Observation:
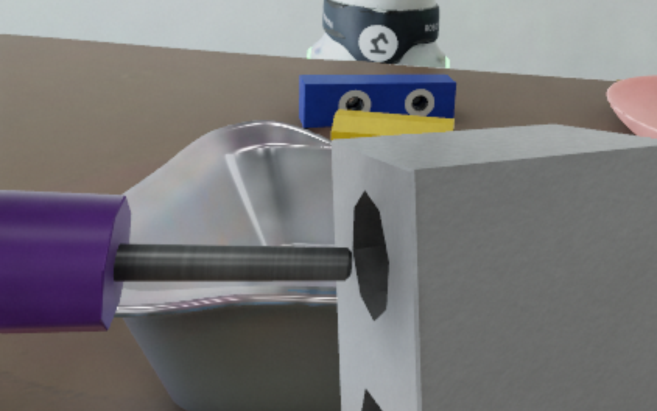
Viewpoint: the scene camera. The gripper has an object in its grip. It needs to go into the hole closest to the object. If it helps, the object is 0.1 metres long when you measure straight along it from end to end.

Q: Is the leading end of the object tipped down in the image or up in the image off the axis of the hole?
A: Down
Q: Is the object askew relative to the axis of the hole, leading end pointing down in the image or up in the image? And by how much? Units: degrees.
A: Down, 10°
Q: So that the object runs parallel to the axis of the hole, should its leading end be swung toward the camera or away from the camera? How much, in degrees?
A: Away, 7°
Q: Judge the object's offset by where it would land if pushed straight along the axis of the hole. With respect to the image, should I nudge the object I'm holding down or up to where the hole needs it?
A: up
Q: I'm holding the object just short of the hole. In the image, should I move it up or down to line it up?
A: up
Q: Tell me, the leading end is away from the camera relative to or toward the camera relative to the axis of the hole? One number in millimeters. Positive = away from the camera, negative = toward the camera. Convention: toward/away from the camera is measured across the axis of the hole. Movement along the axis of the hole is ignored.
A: 0.5
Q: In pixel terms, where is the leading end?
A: (350, 264)
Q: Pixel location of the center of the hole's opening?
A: (369, 255)
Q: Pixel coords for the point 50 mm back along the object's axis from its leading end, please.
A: (9, 261)
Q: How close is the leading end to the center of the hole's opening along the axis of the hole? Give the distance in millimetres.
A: 3.4 mm
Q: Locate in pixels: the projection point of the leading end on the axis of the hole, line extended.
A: (350, 258)
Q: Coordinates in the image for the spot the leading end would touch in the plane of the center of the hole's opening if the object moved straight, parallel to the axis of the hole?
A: (369, 261)
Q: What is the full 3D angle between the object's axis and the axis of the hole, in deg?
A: 12°
